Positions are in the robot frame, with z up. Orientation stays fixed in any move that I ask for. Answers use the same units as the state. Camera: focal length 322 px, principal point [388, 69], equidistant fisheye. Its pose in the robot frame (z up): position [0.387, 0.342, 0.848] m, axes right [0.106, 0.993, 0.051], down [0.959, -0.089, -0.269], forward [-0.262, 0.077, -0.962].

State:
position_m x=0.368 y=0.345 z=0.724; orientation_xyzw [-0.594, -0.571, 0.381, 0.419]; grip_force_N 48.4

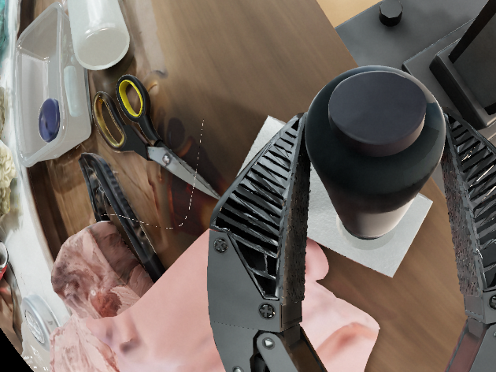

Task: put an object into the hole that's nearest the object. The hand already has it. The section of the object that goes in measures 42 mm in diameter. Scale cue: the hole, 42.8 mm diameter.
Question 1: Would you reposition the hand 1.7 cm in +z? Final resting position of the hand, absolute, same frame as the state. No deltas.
x=0.368 y=0.345 z=0.741

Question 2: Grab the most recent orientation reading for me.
[-0.594, -0.571, 0.381, 0.419]

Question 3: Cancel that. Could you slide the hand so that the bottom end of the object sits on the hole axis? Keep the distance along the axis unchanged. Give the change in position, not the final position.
x=0.009 y=-0.003 z=0.000
